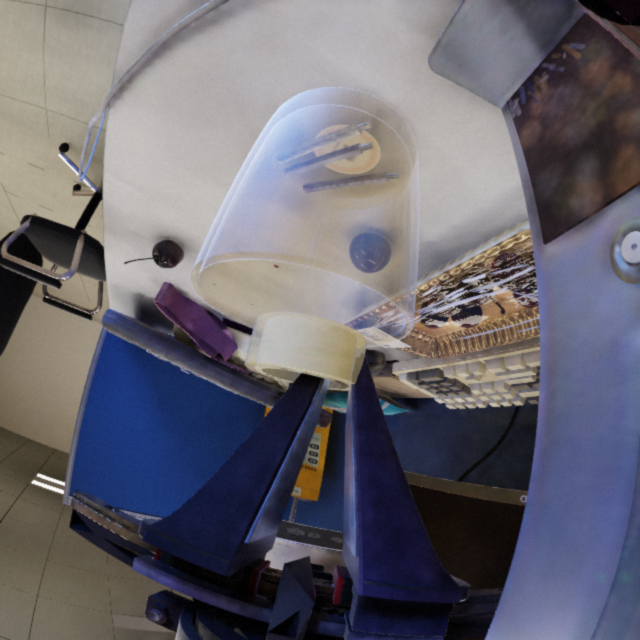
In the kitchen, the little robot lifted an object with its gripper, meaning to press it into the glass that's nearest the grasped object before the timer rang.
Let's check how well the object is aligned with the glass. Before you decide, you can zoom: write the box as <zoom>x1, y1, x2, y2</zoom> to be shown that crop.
<zoom>220, 100, 590, 470</zoom>
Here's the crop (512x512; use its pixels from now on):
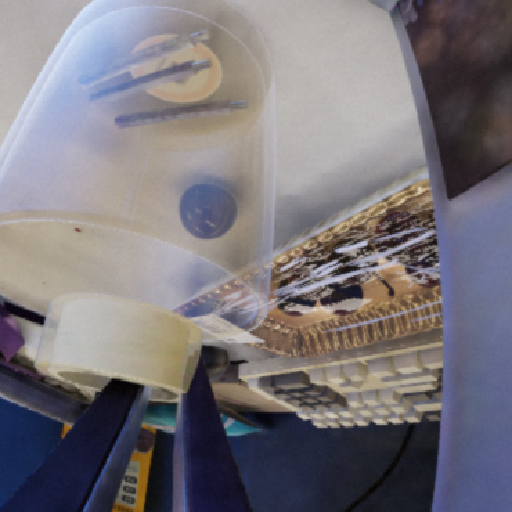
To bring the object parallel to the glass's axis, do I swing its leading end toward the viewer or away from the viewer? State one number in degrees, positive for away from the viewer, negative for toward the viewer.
1
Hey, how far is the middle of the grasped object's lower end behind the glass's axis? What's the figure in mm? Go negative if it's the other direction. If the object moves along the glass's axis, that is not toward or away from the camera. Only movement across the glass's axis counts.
5.7
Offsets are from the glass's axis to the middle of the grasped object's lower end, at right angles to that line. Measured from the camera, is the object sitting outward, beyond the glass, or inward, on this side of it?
Outward
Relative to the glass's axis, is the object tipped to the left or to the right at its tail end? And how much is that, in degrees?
1° right
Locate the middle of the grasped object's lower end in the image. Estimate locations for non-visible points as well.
[125, 321]
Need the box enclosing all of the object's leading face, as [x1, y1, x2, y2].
[49, 292, 203, 344]
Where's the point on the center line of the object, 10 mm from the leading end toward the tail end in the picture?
[118, 358]
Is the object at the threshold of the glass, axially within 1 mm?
no
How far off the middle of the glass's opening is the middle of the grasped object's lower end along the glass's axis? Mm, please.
4.4 mm
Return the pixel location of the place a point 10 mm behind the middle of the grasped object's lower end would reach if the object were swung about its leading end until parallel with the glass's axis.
[117, 358]
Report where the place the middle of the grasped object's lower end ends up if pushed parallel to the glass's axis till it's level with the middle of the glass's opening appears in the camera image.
[129, 306]
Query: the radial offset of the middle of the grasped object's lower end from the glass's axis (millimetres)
8.1
